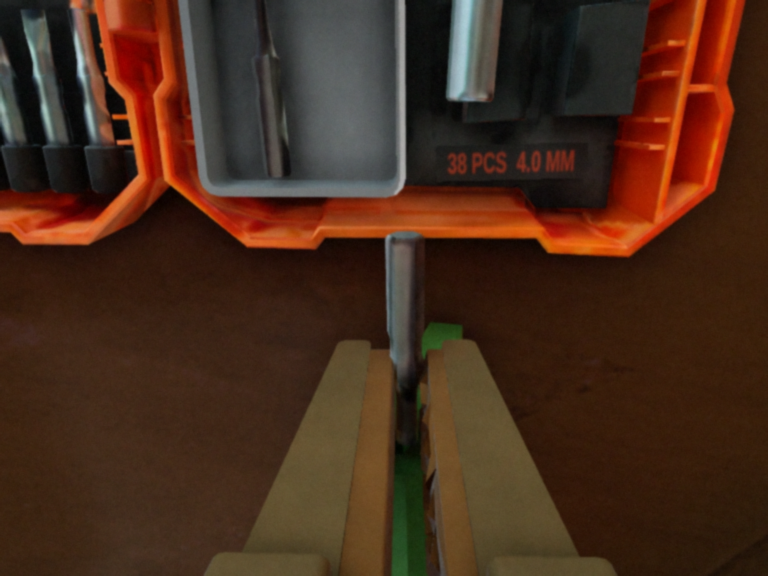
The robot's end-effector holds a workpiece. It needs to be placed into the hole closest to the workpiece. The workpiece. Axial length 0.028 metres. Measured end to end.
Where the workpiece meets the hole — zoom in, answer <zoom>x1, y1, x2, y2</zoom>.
<zoom>280, 266, 590, 576</zoom>
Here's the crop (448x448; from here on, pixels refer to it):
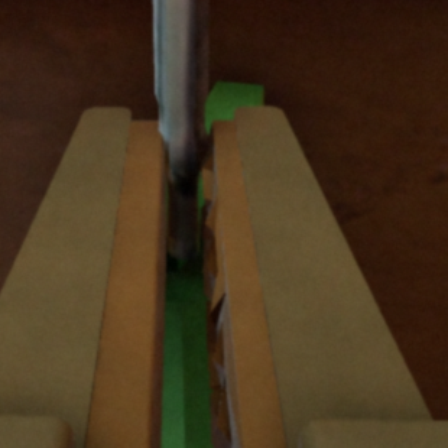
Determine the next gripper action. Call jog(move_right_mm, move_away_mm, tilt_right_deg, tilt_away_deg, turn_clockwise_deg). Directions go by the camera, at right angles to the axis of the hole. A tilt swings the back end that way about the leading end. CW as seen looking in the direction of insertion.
jog(-2.0, 3.0, -1, 0, 0)
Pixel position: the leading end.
[183, 252]
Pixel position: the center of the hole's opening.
[161, 253]
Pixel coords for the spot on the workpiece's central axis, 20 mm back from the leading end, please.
[181, 49]
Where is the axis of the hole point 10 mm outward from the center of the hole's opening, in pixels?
[158, 163]
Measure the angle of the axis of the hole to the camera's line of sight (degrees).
53°
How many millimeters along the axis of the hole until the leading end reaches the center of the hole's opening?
2.4 mm
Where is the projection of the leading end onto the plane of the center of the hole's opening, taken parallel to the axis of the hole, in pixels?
[183, 274]
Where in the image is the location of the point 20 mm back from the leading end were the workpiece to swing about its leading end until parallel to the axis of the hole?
[178, 50]
